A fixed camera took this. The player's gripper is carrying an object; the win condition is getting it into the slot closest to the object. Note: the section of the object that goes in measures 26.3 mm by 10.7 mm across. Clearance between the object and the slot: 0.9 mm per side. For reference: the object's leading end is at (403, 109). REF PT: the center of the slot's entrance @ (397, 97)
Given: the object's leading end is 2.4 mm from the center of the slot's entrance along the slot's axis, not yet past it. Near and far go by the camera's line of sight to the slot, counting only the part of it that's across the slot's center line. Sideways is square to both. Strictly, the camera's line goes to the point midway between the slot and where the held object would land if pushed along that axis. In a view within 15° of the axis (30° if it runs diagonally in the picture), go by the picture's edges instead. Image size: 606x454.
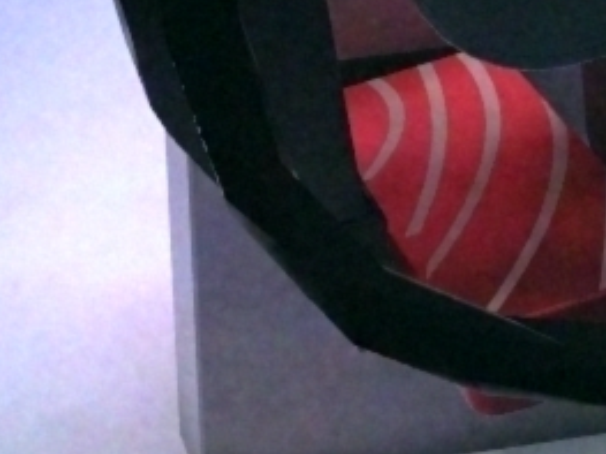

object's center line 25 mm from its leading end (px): (457, 177)
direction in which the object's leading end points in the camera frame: [-0.20, -0.38, 0.90]
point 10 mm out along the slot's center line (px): (418, 131)
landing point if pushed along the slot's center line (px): (398, 100)
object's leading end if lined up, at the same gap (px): (402, 105)
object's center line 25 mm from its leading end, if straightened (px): (457, 199)
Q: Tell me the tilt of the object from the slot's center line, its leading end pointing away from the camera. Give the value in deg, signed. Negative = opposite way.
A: 6
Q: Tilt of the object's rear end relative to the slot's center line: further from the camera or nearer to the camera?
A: nearer
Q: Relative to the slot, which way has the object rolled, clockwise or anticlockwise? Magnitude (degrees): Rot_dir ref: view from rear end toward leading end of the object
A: 10° anticlockwise
